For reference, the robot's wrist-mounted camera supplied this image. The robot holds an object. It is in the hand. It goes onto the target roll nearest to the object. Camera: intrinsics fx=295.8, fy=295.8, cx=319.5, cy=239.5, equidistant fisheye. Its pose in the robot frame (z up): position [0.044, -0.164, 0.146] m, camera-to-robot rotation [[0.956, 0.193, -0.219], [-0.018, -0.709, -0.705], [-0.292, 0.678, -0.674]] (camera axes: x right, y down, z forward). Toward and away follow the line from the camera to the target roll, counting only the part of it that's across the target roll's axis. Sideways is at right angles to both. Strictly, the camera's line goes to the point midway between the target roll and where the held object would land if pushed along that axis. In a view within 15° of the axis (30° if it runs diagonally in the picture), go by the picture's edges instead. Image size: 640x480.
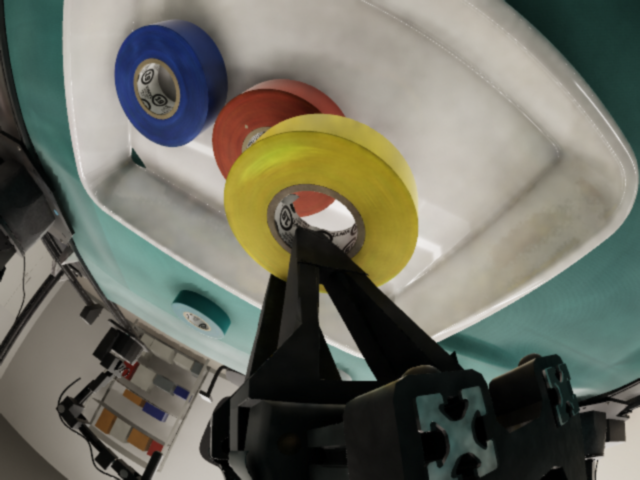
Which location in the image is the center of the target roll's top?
(273, 160)

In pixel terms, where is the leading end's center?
(326, 201)

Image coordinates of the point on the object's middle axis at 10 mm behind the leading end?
(319, 215)

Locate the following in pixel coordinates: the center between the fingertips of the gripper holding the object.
(296, 256)

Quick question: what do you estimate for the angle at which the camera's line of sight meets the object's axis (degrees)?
37

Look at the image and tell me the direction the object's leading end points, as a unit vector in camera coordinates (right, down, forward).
[0.25, -0.65, 0.72]

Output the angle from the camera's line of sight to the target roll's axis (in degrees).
39

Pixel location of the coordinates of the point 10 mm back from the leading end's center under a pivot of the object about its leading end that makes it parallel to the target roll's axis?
(319, 216)

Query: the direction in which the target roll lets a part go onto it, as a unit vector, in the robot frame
[0.00, 0.00, -1.00]

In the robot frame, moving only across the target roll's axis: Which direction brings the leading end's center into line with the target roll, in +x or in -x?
-x

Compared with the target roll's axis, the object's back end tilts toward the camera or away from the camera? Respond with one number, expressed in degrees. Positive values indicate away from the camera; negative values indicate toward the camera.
-4

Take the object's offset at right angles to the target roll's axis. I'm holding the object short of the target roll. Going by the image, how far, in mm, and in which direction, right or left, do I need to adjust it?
30.3 mm, left

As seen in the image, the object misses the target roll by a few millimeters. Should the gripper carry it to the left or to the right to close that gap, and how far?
To the left, 30.3 mm

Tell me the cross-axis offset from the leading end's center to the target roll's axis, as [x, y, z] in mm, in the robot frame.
[-34.3, 1.8, 0.0]
